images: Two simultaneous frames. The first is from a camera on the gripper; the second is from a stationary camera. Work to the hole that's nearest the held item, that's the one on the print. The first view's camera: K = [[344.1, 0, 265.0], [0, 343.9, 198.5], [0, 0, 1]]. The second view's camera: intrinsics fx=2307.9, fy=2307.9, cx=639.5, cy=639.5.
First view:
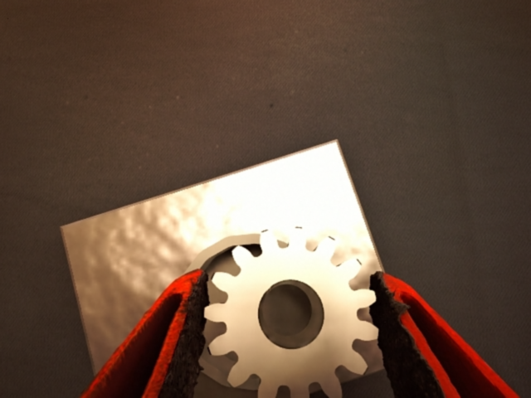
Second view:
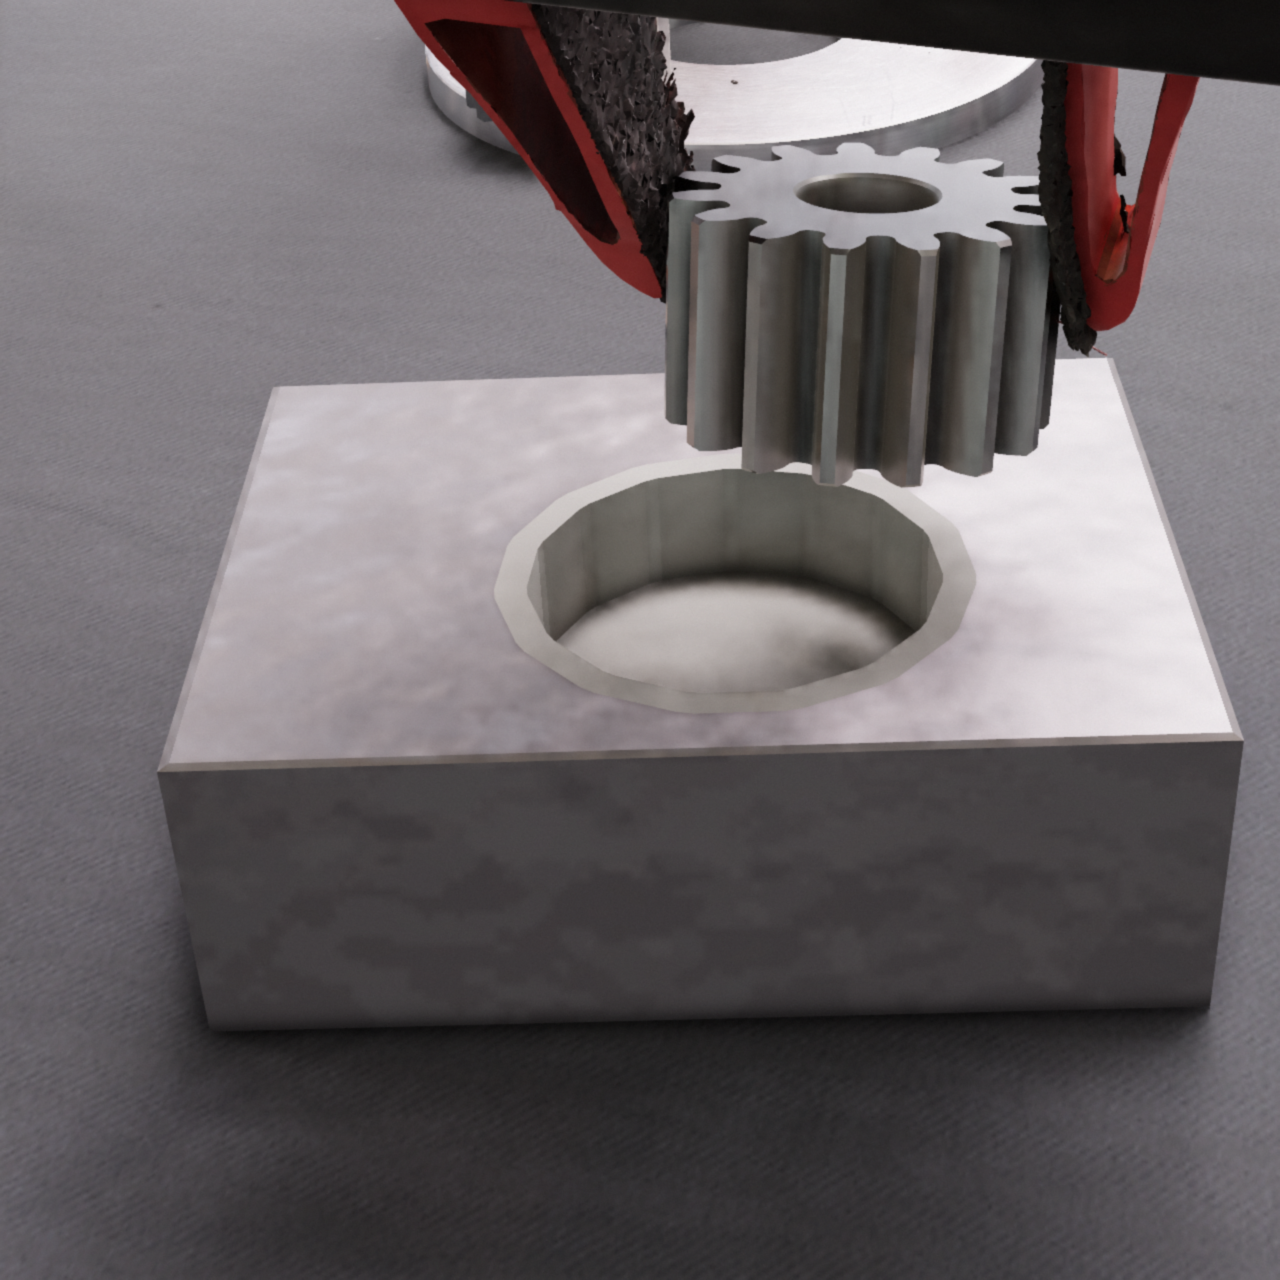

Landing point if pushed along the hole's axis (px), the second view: (853, 570)
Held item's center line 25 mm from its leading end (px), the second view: (867, 194)
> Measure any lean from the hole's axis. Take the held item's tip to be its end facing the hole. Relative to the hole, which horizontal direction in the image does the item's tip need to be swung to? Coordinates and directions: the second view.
Right
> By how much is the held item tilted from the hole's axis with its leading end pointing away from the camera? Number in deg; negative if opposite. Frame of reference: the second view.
-8
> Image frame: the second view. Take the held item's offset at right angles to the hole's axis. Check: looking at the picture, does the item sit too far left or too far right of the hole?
Too far right
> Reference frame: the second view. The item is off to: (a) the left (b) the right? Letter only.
b
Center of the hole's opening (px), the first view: (249, 309)
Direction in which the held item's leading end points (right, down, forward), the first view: [0.02, 0.27, 0.96]
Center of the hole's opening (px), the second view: (733, 572)
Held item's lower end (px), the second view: (855, 415)
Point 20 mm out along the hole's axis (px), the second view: (729, 421)
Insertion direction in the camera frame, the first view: [0.03, 0.13, 0.99]
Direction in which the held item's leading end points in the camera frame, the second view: [-0.01, 0.89, 0.45]
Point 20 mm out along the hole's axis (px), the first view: (243, 321)
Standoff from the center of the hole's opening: 20.5 mm
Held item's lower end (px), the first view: (287, 309)
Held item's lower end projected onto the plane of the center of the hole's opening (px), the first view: (285, 299)
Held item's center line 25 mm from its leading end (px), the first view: (290, 313)
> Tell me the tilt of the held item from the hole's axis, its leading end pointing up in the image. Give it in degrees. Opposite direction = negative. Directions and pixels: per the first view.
-8
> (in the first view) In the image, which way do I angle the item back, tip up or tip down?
Tip up
